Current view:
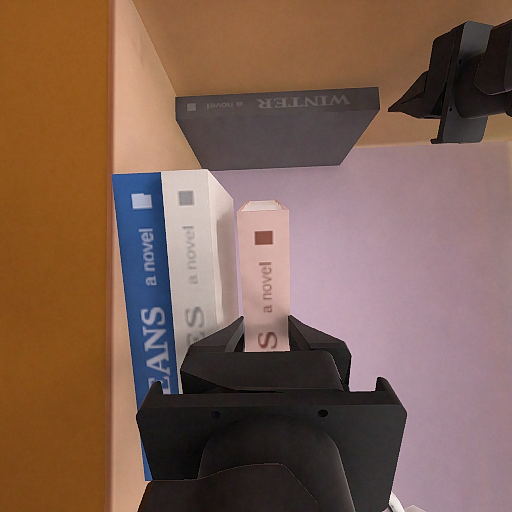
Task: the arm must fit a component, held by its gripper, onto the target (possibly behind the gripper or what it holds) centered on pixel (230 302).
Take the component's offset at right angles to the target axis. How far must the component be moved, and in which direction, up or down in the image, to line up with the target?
8.6 mm up
